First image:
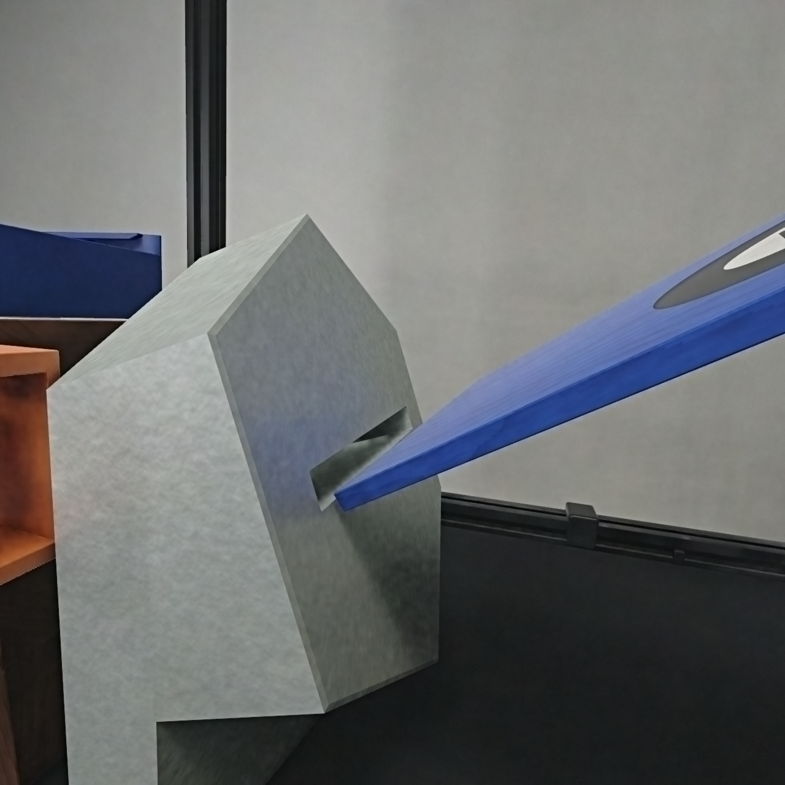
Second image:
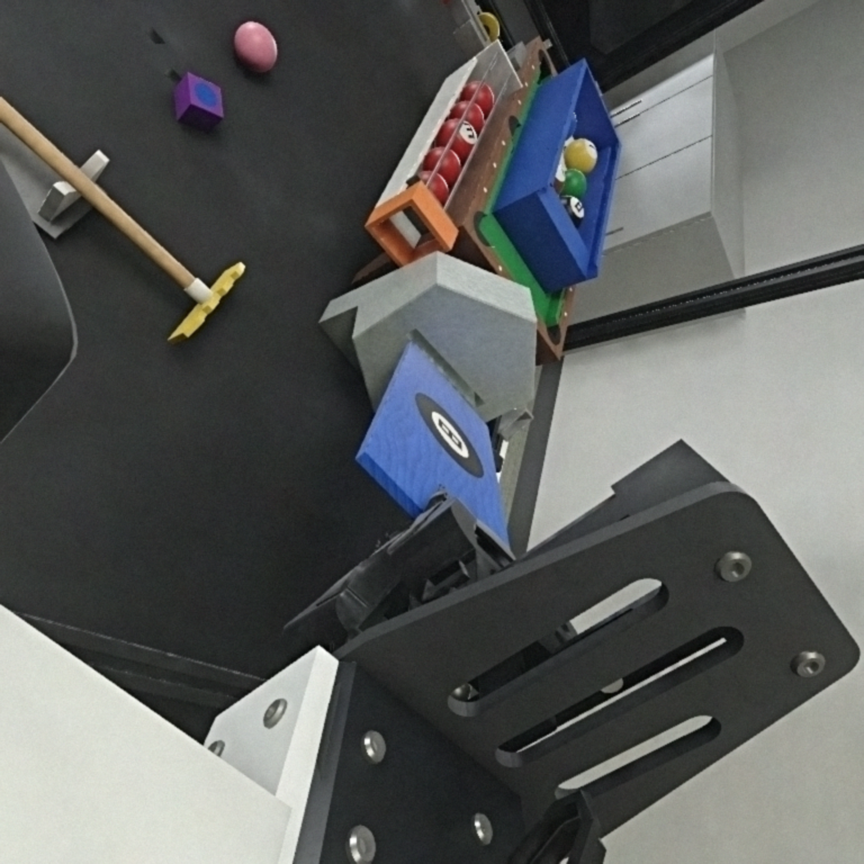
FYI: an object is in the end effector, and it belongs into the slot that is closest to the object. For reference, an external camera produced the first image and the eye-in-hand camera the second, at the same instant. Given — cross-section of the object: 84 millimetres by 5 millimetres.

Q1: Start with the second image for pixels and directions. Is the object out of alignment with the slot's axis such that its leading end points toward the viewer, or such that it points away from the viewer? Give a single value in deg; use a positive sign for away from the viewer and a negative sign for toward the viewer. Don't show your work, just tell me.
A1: 27
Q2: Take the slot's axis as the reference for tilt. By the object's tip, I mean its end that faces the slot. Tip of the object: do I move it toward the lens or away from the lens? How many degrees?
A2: Toward the lens, 27°
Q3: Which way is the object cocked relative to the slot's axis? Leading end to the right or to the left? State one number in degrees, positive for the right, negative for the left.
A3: 1
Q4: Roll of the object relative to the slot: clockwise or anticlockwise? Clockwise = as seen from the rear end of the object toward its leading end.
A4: Anticlockwise
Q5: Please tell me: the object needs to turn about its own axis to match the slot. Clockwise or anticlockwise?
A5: Clockwise
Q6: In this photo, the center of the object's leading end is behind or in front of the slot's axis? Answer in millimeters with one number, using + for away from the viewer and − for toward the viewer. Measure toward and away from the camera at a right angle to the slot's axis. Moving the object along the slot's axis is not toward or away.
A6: 0.1
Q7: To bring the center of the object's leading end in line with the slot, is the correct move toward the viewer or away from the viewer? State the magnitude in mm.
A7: Toward, 0.1 mm
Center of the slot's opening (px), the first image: (376, 443)
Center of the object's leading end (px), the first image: (426, 431)
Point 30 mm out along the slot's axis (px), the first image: (469, 421)
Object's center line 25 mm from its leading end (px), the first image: (492, 398)
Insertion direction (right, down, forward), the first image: [-0.92, 0.25, 0.30]
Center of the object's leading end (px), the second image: (448, 386)
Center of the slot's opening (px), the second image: (448, 371)
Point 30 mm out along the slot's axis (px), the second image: (448, 399)
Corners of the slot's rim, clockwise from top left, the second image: (405, 335), (415, 328), (485, 403), (475, 408)
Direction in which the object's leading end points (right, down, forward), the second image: [0.04, -0.36, 0.93]
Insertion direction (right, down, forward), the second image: [0.01, -0.74, 0.67]
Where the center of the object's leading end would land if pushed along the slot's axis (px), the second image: (448, 371)
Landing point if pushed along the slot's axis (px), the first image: (376, 442)
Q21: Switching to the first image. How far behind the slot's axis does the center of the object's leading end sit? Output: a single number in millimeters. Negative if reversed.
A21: 0.2
